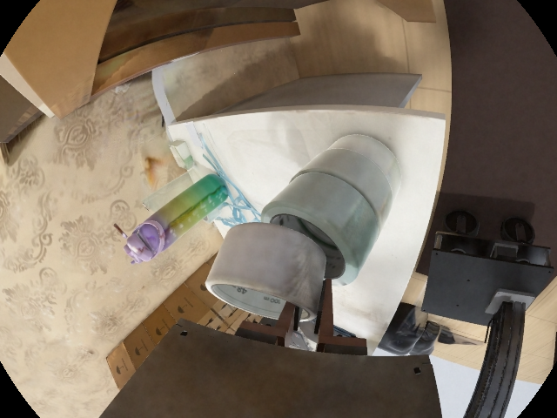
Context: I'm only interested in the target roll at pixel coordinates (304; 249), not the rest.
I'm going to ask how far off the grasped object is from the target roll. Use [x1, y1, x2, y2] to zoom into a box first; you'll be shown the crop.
[180, 110, 390, 320]
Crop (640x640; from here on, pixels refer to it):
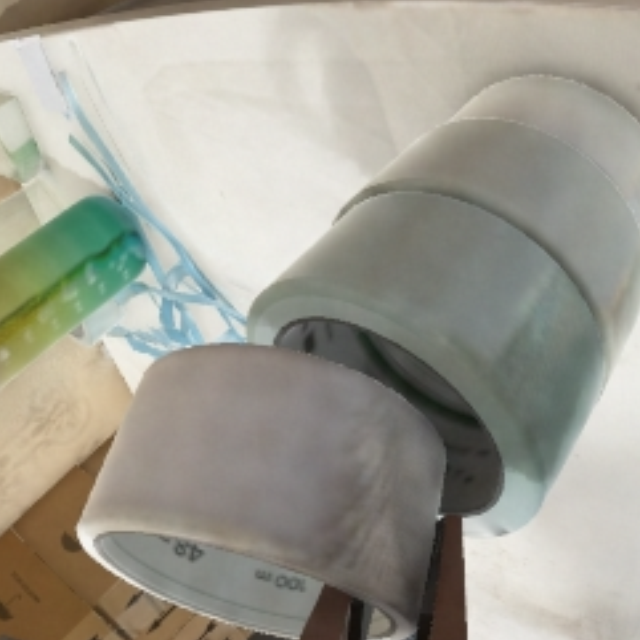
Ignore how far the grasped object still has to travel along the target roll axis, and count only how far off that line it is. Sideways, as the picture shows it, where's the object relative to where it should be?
Too far left
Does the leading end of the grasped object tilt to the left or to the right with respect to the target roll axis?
Left
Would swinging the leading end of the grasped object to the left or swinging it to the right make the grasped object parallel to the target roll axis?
Right
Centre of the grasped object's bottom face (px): [288, 437]
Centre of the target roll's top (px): [379, 426]
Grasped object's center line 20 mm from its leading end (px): [270, 500]
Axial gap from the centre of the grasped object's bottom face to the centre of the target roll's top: 19.8 mm
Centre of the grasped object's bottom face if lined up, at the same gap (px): [340, 475]
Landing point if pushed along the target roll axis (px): [329, 391]
